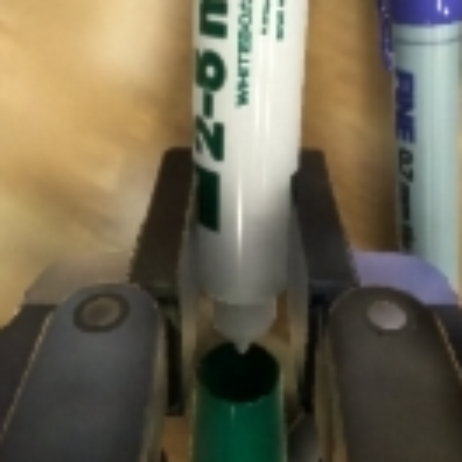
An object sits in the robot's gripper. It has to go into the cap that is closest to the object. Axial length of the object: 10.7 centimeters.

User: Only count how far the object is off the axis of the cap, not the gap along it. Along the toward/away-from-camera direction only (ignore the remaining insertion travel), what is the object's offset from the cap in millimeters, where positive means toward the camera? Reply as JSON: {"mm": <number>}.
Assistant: {"mm": -1.8}
